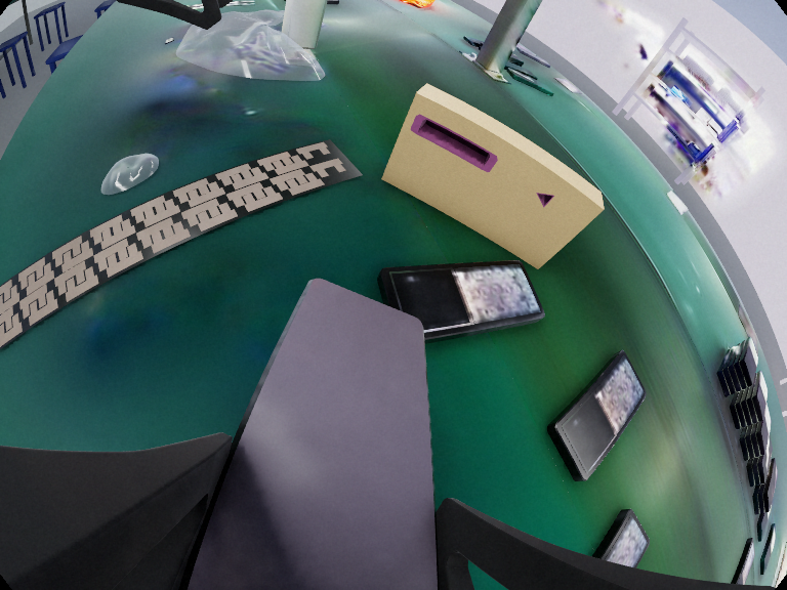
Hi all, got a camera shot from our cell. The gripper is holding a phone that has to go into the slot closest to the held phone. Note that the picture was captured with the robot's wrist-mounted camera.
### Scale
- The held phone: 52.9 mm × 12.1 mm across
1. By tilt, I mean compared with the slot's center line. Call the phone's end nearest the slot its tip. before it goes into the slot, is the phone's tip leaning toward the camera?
no
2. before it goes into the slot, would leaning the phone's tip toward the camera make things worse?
no
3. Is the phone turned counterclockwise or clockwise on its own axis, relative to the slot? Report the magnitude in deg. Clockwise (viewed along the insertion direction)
clockwise, 1°
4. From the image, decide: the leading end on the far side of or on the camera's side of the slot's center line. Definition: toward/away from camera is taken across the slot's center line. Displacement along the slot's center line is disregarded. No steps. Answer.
far side
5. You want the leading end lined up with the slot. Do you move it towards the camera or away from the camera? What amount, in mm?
towards, 7 mm
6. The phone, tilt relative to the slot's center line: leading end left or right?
left
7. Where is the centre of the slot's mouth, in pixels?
(454, 143)
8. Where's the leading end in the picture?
(364, 306)
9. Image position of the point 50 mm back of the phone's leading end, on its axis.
(349, 390)
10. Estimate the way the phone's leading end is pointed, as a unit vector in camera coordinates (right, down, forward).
[0.03, -0.50, 0.87]
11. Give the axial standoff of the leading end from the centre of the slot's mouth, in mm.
149 mm
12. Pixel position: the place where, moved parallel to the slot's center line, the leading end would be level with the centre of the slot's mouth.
(451, 150)
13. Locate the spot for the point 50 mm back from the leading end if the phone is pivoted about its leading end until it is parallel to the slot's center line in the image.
(310, 408)
